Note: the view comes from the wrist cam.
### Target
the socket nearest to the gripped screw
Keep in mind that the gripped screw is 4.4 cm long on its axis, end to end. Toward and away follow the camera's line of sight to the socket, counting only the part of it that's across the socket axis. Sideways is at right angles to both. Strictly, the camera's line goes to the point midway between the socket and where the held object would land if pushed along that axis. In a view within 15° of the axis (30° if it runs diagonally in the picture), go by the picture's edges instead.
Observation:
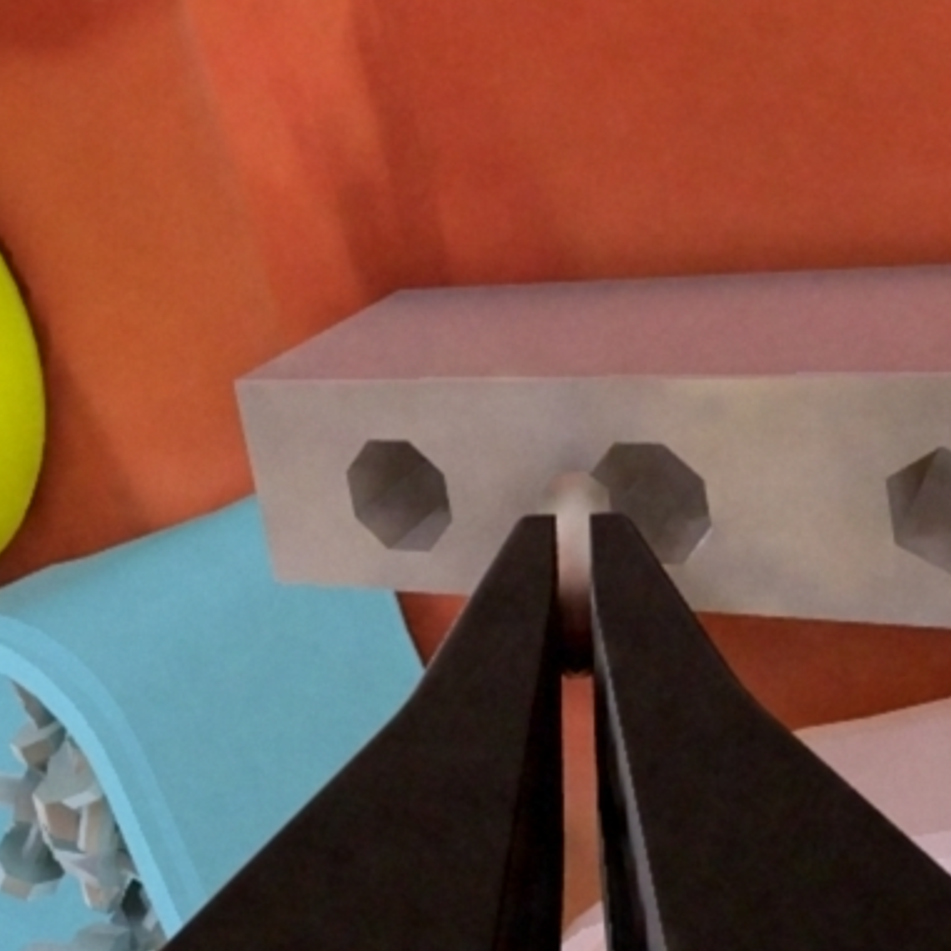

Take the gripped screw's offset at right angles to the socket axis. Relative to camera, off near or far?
Far
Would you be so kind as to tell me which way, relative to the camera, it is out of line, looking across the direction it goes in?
Away from the camera
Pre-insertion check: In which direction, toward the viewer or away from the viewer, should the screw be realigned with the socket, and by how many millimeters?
Toward the viewer, 4.8 mm
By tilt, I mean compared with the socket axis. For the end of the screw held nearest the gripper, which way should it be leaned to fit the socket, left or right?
left
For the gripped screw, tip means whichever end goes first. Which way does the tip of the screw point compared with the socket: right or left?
Left
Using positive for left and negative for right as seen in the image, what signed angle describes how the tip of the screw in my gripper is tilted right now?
11°
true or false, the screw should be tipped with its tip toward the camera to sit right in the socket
true
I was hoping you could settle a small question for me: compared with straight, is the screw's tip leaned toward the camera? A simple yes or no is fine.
No
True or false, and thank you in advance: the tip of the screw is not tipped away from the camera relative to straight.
False
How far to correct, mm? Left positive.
-5.4 mm
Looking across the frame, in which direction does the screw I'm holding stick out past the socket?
To the left.
